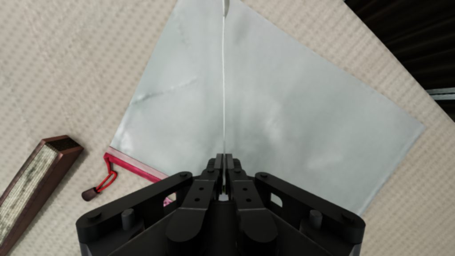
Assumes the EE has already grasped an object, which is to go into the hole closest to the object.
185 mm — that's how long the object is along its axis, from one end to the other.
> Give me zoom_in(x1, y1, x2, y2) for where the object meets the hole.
zoom_in(200, 120, 300, 220)
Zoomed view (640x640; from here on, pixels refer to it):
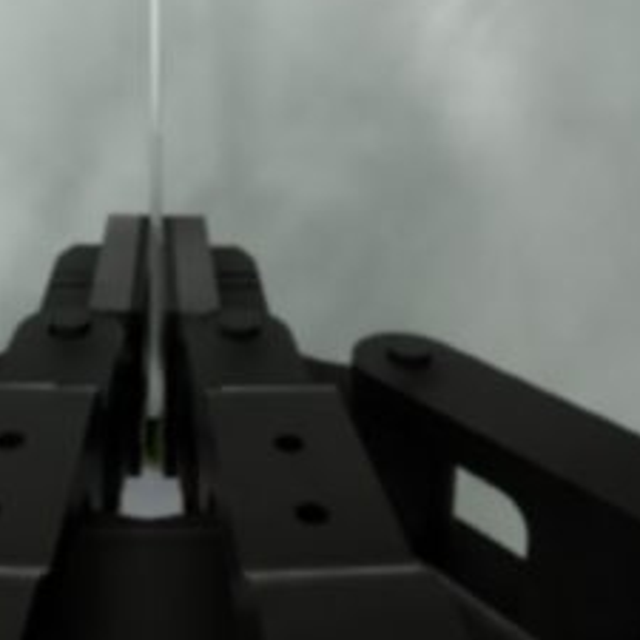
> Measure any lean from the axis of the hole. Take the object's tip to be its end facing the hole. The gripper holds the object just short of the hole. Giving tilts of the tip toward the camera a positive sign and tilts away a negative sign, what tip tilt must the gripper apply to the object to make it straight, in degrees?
+4°
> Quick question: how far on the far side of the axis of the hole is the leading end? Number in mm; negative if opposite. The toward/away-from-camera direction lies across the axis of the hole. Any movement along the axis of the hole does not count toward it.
-2.6
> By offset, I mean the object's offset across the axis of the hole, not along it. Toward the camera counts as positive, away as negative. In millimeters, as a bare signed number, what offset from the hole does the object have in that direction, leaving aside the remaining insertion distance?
2.6
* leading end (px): (153, 413)
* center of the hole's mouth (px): (152, 435)
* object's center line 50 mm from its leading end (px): (153, 109)
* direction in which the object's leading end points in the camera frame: [0.00, 0.99, 0.16]
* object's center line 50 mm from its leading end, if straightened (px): (236, 118)
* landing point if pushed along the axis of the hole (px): (145, 442)
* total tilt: 15°
